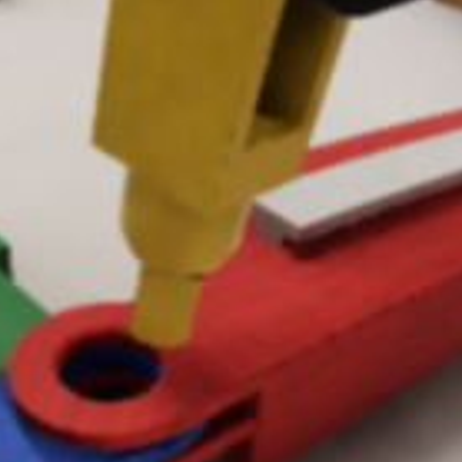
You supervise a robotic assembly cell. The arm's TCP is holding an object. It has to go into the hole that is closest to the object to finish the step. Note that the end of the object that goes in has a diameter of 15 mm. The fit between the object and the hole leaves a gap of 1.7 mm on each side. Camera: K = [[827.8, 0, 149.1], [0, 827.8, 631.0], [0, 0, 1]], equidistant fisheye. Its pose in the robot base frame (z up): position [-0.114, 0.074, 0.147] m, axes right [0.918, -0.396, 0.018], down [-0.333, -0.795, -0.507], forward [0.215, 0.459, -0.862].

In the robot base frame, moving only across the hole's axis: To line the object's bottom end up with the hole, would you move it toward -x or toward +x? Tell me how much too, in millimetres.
7.0 mm -x

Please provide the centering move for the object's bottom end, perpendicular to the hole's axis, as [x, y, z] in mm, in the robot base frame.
[-7.0, 4.5, 0.0]

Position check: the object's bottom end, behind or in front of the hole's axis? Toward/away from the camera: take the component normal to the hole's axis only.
In front

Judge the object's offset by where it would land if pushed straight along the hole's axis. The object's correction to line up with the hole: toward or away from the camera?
Away

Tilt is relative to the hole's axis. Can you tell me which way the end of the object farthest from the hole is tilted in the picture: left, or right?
Right

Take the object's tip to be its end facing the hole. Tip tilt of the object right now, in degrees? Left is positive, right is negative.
+7°

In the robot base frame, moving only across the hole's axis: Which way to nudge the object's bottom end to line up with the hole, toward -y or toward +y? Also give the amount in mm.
4.5 mm +y

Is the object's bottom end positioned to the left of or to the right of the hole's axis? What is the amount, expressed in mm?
8.2 mm right

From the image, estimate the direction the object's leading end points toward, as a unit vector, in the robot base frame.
[-0.09, 0.12, -0.99]

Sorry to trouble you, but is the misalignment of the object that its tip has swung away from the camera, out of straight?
Yes
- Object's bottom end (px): [159, 320]
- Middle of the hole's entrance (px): [109, 362]
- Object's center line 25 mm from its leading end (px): [186, 196]
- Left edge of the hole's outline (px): [54, 363]
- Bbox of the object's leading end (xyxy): [131, 291, 185, 352]
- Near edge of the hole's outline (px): [108, 400]
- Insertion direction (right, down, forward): [-0.02, 0.51, 0.86]
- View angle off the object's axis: 48°
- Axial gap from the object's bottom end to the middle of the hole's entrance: 10.3 mm
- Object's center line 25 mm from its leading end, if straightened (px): [163, 188]
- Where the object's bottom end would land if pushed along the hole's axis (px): [157, 367]
